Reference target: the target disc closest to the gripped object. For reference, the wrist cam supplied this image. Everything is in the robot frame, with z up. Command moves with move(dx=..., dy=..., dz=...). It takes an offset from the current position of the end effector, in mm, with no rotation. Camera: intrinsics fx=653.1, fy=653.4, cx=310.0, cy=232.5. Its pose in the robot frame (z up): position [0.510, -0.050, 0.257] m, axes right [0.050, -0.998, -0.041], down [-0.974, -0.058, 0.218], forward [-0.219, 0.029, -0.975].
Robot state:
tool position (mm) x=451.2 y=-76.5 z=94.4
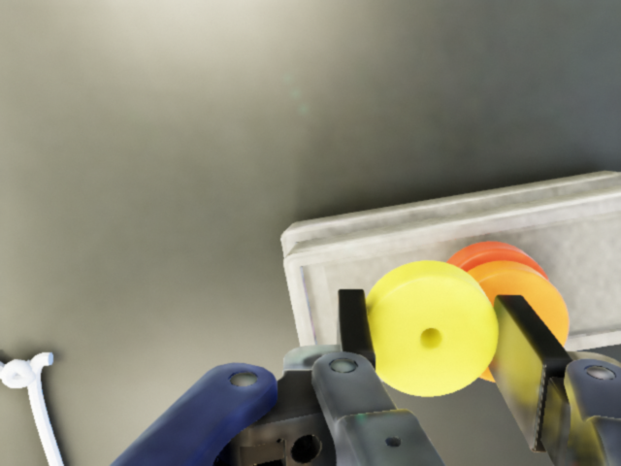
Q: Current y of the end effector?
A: -76.5 mm
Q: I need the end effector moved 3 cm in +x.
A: move(dx=30.0, dy=0.0, dz=0.0)
